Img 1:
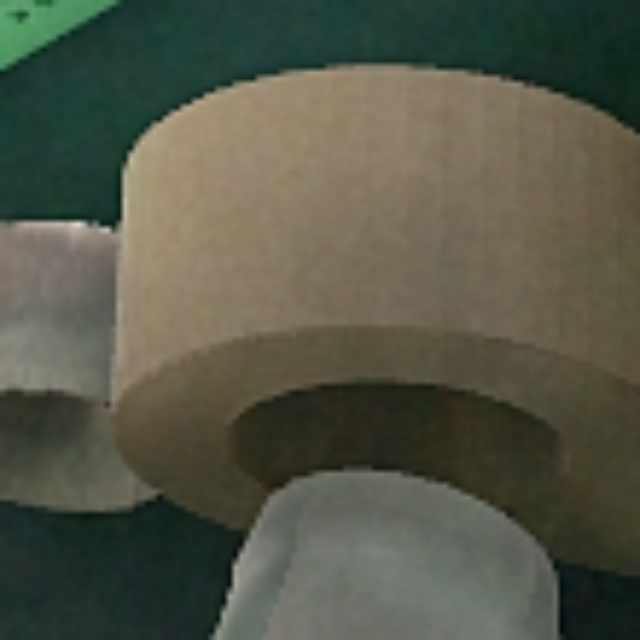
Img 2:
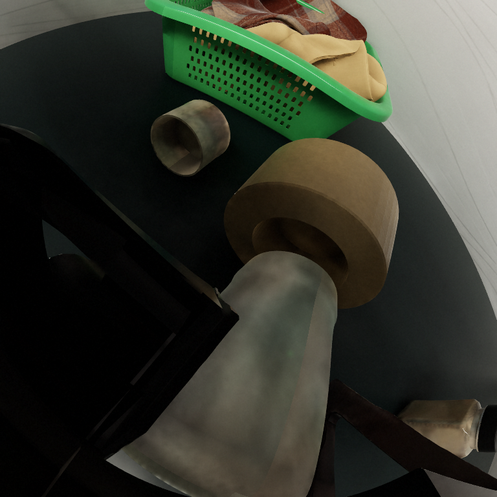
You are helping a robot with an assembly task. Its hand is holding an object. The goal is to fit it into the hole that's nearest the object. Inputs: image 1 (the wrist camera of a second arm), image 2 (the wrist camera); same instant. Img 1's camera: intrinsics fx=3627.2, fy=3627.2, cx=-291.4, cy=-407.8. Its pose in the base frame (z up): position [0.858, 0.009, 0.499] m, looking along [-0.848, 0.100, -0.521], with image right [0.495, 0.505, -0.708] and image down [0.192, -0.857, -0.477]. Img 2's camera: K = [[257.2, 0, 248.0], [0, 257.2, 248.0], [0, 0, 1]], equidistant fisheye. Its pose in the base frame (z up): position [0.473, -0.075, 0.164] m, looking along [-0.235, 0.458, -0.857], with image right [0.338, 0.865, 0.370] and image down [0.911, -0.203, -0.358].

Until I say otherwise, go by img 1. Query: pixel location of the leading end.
[405, 561]
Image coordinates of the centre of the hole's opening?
[395, 451]
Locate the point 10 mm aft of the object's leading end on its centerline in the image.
[393, 617]
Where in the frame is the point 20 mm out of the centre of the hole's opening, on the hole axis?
[394, 574]
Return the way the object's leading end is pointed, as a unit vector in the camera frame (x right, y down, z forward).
[0.31, -0.66, 0.68]
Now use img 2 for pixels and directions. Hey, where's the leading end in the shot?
[288, 291]
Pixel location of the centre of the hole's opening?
[297, 258]
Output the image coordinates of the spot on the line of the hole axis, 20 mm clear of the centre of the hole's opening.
[280, 289]
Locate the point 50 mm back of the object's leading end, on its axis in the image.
[243, 386]
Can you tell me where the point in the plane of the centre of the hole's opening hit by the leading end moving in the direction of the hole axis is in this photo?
[304, 261]
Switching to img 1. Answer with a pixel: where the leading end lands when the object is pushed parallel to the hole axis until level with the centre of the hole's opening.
[406, 444]
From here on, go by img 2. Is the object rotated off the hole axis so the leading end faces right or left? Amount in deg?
Left, 4°
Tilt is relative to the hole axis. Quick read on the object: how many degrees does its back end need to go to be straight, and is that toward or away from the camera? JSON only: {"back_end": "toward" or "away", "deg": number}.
{"back_end": "away", "deg": 15}
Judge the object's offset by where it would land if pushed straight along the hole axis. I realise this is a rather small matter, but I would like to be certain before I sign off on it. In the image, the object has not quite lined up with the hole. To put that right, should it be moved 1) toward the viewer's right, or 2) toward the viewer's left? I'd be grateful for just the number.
2
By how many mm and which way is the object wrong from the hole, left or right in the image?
3.6 mm right
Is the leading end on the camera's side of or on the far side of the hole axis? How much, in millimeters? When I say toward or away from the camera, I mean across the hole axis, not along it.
Camera's side, 0.5 mm
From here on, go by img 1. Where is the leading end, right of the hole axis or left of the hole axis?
Right
